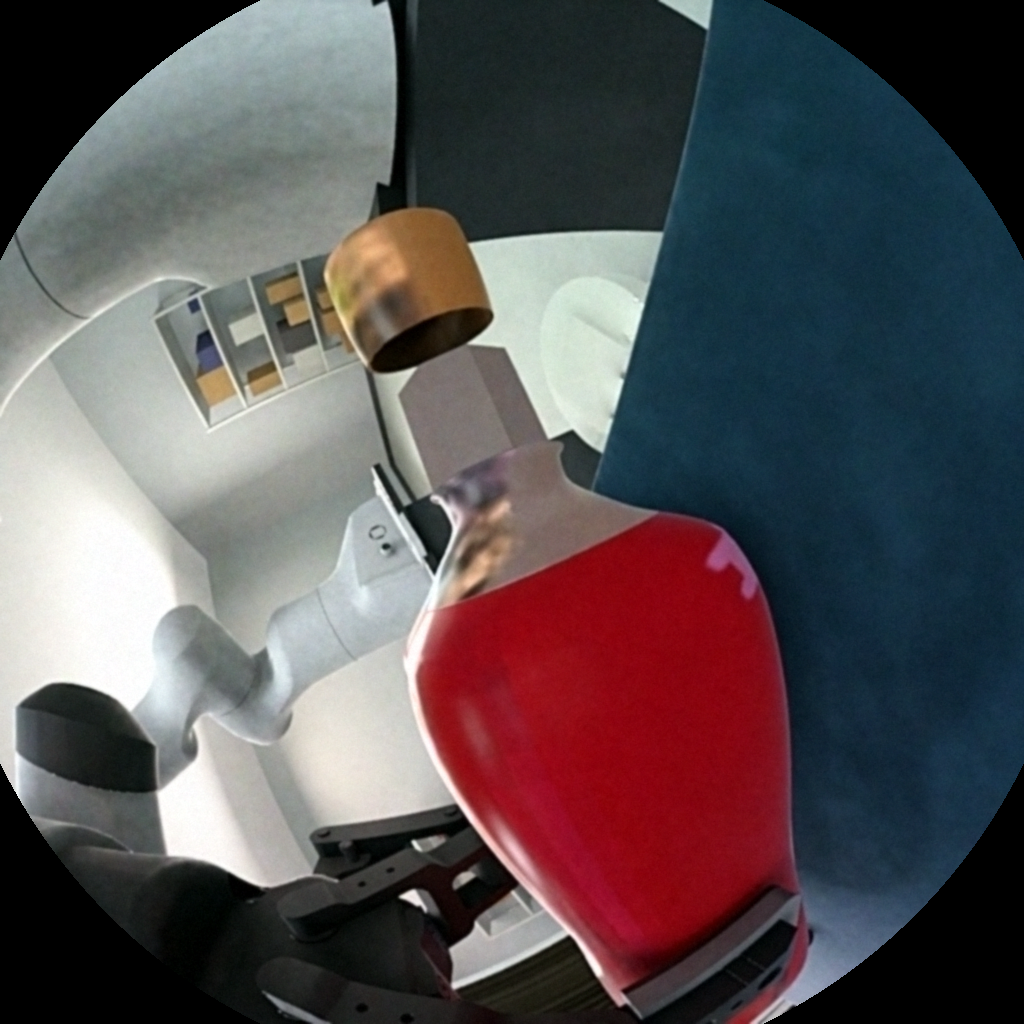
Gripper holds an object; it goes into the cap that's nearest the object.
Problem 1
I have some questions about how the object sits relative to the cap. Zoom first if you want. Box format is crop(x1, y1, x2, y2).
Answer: crop(260, 180, 780, 700)
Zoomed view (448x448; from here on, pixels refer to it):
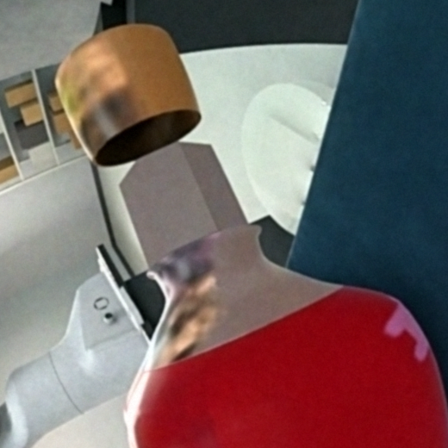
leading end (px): (168, 171)
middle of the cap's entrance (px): (147, 140)
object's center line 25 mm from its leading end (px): (208, 265)
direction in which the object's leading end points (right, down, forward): [-0.39, -0.92, 0.11]
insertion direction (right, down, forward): [-0.40, -0.90, -0.16]
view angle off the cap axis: 72°
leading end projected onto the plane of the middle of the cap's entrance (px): (155, 141)
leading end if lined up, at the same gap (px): (161, 171)
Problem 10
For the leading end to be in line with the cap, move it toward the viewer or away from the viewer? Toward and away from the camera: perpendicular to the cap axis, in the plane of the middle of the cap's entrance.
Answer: toward
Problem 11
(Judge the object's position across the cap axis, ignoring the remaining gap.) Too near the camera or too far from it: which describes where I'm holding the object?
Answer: Too far from it.
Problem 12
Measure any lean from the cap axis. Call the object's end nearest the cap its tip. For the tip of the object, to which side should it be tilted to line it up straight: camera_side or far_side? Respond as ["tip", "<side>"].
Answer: ["tip", "camera_side"]
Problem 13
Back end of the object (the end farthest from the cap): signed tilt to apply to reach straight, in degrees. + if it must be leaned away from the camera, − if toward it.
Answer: 16°
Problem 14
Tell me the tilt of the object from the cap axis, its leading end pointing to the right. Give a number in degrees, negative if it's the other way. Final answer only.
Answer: 1
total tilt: 16°
